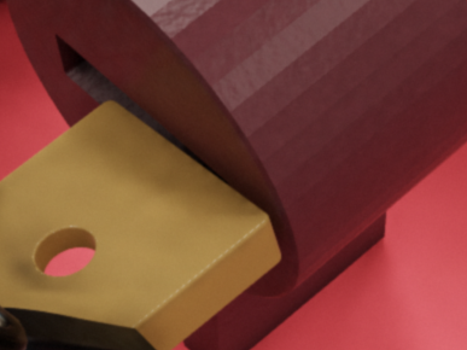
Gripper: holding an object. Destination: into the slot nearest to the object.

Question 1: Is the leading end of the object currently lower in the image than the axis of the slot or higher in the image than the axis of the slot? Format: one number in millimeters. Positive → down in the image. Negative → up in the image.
10.8
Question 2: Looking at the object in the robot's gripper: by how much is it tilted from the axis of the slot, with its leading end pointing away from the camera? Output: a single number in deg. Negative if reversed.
-0.2
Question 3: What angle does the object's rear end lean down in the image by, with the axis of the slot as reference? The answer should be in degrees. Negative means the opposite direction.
-0.8
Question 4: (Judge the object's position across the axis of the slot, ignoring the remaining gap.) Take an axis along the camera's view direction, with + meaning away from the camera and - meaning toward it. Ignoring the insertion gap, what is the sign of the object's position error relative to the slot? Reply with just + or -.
-
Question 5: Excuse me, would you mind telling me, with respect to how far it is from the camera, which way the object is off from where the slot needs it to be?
Too near the camera
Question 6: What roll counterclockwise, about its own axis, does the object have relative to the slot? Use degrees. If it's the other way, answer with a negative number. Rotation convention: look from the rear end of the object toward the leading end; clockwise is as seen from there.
11.8
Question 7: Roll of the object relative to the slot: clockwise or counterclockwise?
Counterclockwise
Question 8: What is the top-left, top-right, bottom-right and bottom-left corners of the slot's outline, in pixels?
(54, 32), (229, 184), (236, 223), (65, 73)
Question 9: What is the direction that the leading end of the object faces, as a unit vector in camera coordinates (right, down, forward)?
[0.74, -0.59, 0.33]
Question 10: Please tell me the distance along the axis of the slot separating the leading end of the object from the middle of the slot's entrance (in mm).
1.6 mm
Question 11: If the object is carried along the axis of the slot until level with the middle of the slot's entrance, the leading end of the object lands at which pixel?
(203, 169)
